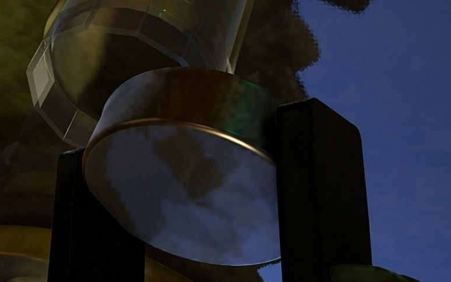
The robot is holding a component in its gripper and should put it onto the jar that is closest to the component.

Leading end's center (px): [210, 150]
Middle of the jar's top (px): [117, 103]
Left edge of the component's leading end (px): [101, 107]
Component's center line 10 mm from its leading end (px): [196, 190]
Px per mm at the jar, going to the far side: 3.4
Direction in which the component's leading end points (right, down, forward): [0.30, -0.75, 0.60]
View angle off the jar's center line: 46 degrees
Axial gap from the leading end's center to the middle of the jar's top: 5.7 mm
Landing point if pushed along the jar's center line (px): [215, 130]
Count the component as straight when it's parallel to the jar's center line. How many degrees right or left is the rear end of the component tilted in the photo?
2° left.
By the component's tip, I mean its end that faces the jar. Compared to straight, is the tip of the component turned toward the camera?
Yes
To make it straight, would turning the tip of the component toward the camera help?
No
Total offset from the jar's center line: 20.7 mm
